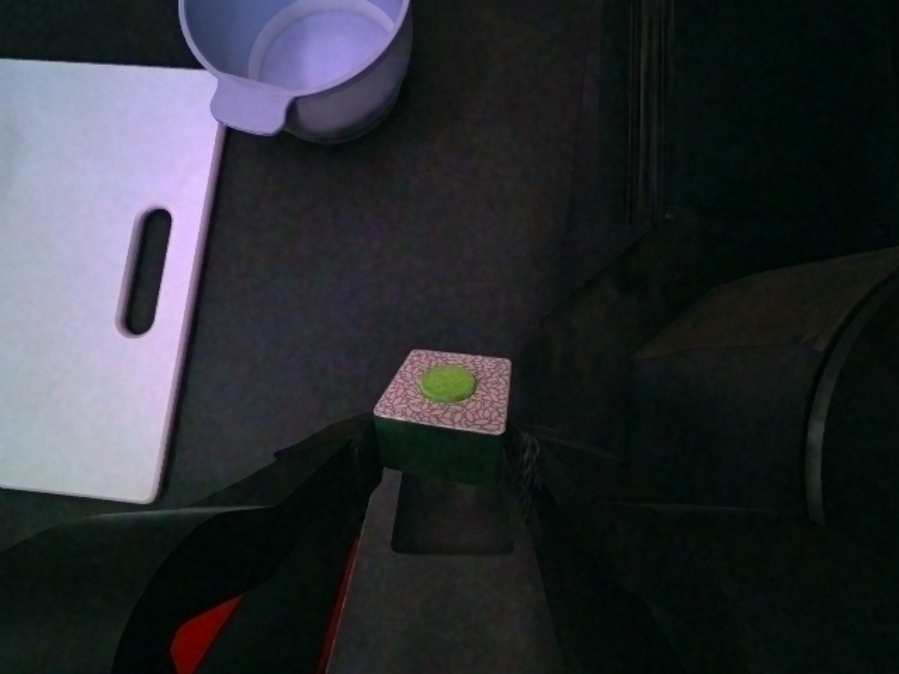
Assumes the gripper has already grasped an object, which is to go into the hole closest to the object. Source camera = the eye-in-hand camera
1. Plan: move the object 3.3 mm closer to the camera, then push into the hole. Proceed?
Not yet. Turn the object 11.4° counterclockwise, as seen from its back end. Then make that move, and push it straight in.
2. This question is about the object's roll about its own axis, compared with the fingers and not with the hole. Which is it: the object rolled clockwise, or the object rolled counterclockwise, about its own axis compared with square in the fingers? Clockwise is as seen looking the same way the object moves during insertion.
Clockwise
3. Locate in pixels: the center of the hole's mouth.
(452, 494)
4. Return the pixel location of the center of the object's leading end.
(450, 433)
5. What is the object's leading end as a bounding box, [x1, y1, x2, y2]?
[377, 393, 507, 492]
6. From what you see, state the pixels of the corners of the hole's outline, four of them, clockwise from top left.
(406, 450), (500, 450), (517, 555), (388, 554)
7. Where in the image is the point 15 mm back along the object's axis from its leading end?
(449, 399)
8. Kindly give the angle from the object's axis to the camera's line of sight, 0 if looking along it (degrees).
45.0
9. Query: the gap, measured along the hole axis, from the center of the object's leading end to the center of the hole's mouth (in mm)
28.8
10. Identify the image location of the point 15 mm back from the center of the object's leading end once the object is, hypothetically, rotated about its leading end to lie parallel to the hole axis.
(449, 399)
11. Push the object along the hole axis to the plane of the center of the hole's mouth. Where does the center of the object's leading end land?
(451, 487)
